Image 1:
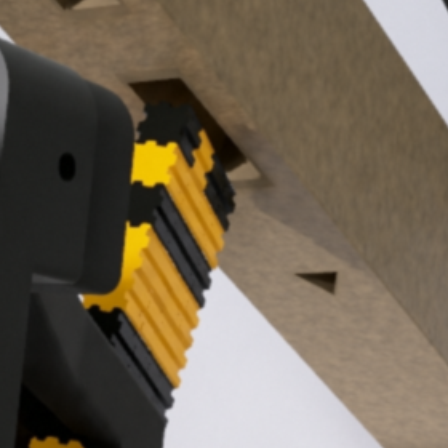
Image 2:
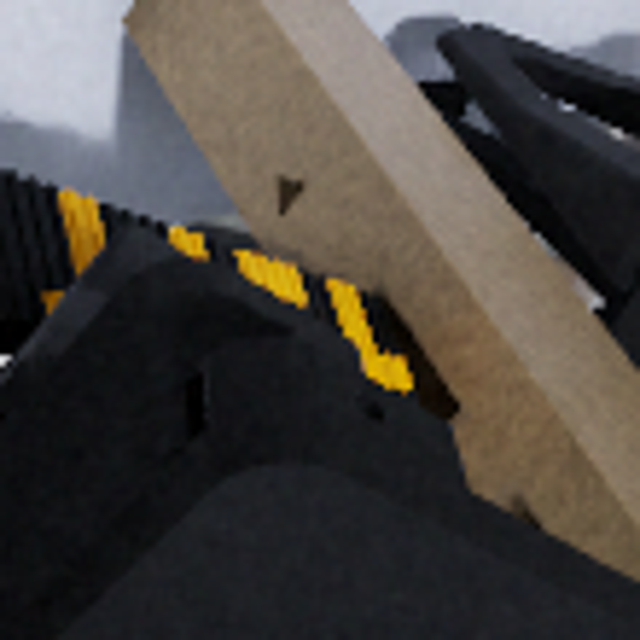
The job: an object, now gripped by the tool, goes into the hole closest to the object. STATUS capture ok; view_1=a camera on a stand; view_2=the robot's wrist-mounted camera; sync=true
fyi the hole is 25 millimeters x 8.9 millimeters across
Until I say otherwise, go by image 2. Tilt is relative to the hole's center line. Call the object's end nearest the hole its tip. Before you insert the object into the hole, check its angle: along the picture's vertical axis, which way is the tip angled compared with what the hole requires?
Down

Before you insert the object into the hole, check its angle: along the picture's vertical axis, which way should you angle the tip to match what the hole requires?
Up

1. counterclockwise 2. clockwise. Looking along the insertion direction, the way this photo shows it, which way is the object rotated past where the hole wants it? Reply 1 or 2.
2

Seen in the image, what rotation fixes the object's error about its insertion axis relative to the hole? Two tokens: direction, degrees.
anticlockwise 13.0

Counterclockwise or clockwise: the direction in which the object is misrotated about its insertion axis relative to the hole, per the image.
clockwise

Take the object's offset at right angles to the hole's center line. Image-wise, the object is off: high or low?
Low

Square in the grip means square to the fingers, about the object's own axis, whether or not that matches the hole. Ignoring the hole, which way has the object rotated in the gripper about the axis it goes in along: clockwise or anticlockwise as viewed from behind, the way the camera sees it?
clockwise
